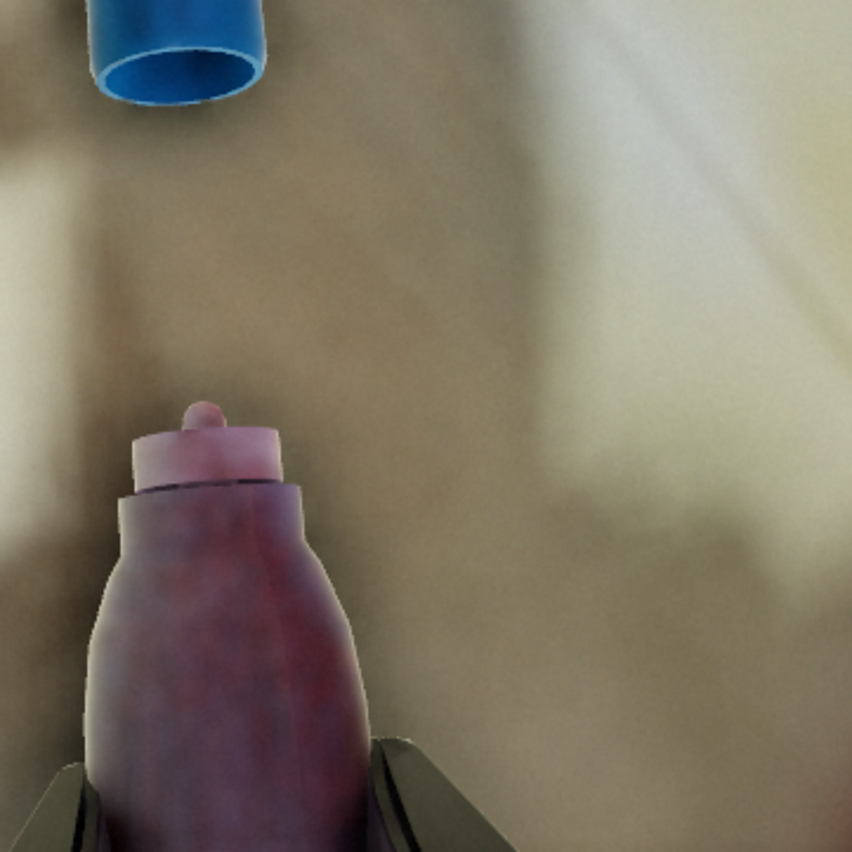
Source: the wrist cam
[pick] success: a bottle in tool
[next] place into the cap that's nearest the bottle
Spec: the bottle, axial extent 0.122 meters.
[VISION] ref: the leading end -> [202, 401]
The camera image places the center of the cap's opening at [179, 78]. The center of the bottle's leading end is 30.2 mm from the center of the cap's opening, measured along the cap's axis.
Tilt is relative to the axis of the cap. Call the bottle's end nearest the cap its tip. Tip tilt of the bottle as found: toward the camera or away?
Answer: As found, the tip is tilted 6° away from the camera.
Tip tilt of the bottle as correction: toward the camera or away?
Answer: As correction, the tip should be tilted 6° toward the camera.
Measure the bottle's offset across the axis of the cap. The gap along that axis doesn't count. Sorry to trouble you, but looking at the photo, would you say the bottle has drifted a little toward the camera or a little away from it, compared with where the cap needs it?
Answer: toward
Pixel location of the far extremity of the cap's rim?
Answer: [181, 102]
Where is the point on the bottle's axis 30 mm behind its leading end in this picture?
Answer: [229, 769]
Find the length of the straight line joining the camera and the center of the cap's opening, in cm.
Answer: 10.7 cm
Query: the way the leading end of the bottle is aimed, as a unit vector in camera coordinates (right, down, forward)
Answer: [-0.07, -0.96, 0.26]
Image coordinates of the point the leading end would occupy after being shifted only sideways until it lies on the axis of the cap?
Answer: [205, 402]
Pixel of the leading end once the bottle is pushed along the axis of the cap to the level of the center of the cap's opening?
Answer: [176, 72]
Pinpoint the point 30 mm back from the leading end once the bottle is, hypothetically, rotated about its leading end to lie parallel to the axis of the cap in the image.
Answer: [231, 762]
